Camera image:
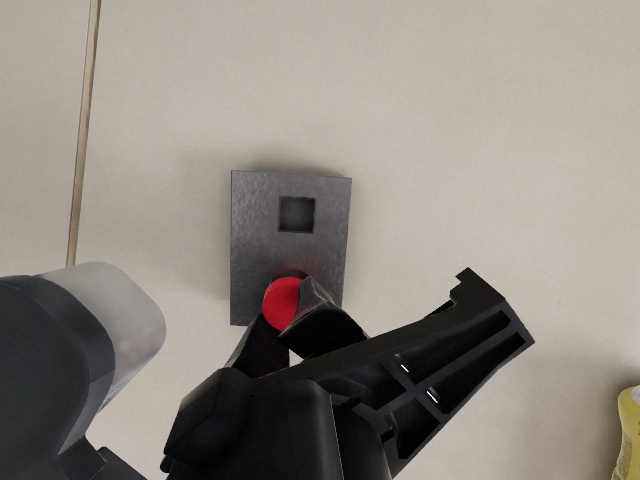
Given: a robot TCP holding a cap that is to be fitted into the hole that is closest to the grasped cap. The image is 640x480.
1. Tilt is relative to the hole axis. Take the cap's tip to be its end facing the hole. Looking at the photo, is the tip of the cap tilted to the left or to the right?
To the left.
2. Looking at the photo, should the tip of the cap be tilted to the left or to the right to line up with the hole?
To the right.
